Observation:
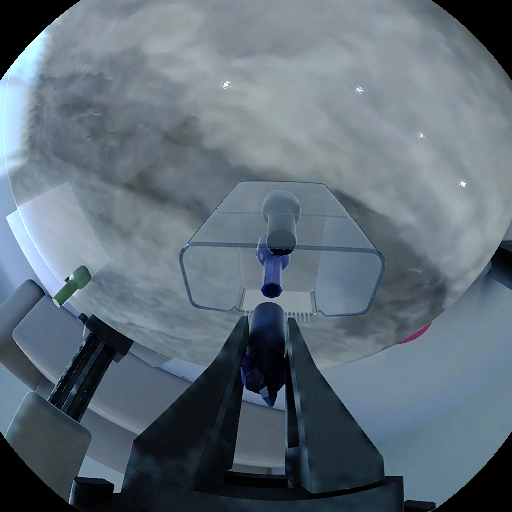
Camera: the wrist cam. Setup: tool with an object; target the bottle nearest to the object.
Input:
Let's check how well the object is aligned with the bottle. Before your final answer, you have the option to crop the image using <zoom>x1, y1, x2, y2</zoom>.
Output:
<zoom>190, 220, 370, 400</zoom>
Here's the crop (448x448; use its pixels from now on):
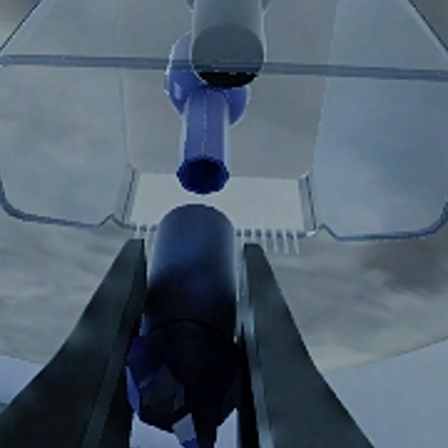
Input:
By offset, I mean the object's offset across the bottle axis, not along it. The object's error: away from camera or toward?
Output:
Toward the camera.
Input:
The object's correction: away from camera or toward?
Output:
Away from the camera.
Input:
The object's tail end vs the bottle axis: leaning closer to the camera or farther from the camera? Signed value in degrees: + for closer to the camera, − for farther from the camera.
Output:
+14
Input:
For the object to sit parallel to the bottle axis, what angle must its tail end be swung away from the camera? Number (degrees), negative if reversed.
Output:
+14
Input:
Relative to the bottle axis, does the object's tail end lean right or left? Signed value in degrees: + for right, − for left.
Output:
0
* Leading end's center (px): (196, 238)
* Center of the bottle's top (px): (202, 175)
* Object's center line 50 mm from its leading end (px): (182, 389)
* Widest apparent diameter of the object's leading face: 81 px
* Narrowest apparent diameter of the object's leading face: 67 px
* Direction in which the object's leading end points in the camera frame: [0.10, -0.30, 0.95]
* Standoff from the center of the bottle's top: 27.9 mm
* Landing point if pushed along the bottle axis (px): (201, 168)
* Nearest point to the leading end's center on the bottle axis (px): (197, 245)
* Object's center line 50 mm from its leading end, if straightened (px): (178, 421)
